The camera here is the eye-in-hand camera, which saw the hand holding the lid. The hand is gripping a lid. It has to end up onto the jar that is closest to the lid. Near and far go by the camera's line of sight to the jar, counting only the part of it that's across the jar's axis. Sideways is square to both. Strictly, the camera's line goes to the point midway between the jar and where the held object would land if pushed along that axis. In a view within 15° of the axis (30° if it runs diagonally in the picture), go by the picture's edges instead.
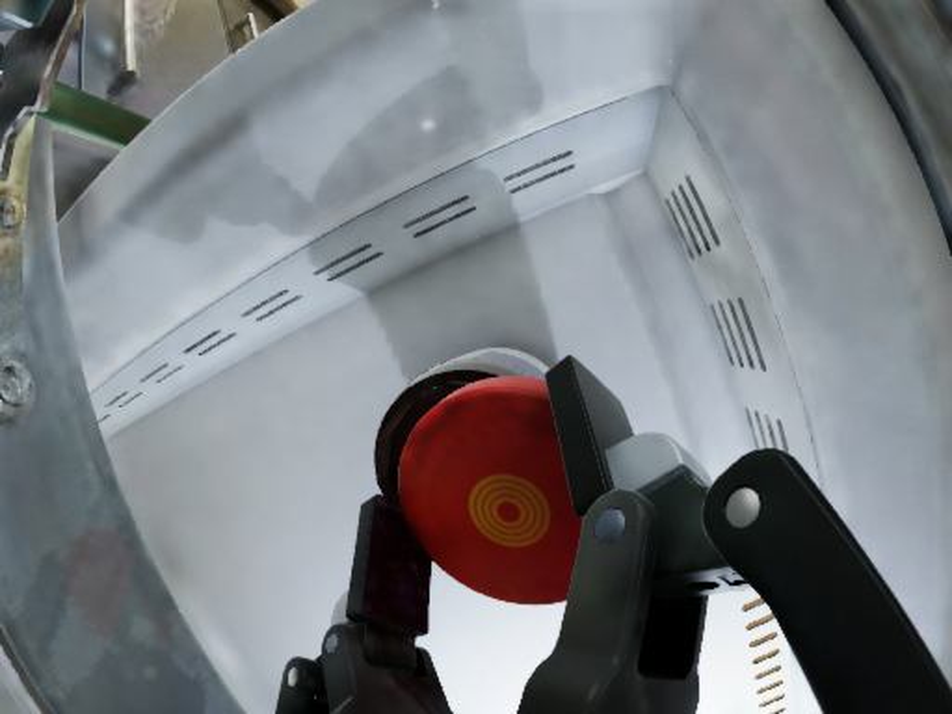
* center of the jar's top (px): (461, 475)
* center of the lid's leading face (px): (520, 491)
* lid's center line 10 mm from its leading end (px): (509, 510)
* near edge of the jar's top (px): (499, 391)
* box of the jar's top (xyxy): [375, 384, 554, 557]
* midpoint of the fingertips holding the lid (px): (479, 442)
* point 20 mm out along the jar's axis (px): (445, 498)
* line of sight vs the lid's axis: 33°
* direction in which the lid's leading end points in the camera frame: [0.36, -0.21, 0.91]
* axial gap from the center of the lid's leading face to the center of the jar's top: 15.9 mm
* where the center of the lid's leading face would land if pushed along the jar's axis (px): (525, 473)
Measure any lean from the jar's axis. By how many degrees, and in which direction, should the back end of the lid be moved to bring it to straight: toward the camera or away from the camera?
12°, toward the camera
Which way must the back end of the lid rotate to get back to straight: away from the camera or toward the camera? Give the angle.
Toward the camera, 12°
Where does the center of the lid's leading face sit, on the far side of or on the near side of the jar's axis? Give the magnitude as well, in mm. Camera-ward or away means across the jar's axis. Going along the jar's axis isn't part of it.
9.4 mm to the near side
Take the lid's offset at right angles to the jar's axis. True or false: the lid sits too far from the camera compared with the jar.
False
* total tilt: 14°
